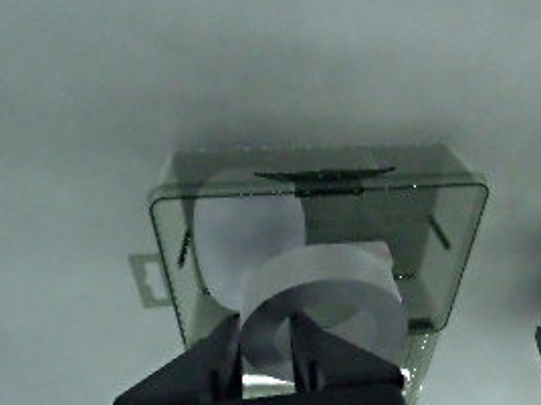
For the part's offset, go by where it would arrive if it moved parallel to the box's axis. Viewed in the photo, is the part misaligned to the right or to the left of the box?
Left
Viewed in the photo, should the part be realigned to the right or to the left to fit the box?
Right
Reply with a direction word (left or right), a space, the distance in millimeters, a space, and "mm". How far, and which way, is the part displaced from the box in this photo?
left 4.4 mm
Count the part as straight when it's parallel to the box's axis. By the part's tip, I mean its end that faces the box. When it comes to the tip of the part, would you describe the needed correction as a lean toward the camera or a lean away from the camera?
Toward
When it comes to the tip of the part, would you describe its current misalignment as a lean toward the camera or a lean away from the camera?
Away
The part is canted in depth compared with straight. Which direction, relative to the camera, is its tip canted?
Away from the camera
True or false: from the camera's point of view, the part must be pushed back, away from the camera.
True
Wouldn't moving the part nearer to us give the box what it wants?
No
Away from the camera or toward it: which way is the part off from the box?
toward
